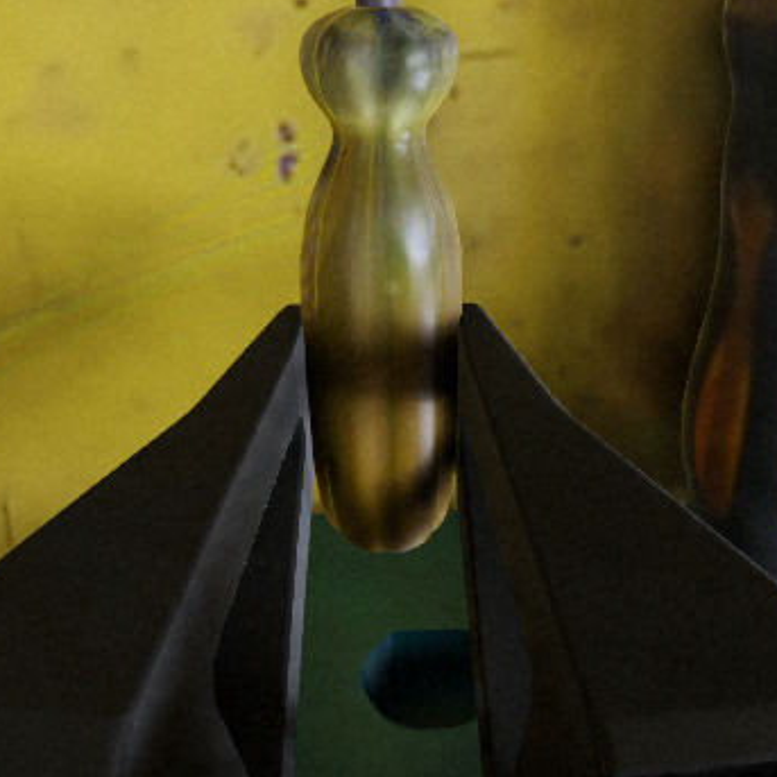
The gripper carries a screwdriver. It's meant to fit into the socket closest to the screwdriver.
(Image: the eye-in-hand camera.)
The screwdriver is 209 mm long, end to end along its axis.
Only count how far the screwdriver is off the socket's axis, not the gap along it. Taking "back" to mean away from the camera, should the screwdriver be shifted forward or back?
forward
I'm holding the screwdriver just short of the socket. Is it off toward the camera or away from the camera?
It's off away from the camera.
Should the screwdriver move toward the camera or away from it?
toward
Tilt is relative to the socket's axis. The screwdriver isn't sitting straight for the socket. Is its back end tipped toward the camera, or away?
Away
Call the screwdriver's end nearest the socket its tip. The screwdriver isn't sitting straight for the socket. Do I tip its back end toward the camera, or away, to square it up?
Toward
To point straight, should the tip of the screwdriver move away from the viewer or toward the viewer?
away
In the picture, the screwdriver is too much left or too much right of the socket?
Too much left
